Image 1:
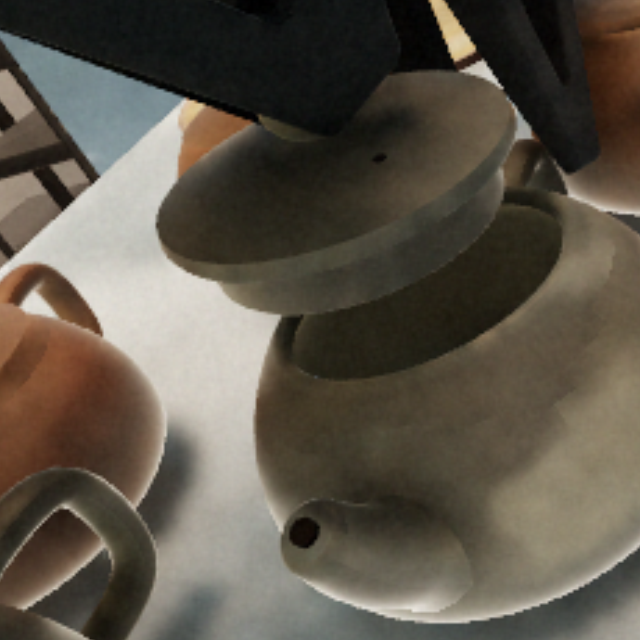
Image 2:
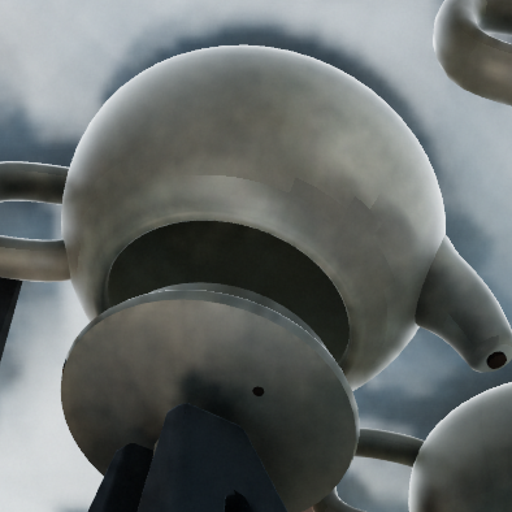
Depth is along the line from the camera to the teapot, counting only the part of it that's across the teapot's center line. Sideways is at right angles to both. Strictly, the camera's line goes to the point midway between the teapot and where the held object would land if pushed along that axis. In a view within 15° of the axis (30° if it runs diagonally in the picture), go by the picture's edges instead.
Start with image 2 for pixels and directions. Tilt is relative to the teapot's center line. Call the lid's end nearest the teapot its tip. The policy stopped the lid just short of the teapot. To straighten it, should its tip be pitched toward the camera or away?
Its tip should be pitched toward the camera.
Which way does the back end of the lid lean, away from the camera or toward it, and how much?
Toward the camera, 6 degrees.
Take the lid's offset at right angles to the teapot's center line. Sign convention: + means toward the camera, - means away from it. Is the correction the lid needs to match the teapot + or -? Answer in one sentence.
The correction is +.
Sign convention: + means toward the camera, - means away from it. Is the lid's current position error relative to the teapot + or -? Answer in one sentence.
The error is -.
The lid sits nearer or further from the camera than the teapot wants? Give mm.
Further, 3.7 mm.
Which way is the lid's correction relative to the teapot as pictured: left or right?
Left
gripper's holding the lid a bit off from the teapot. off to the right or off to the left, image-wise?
to the right
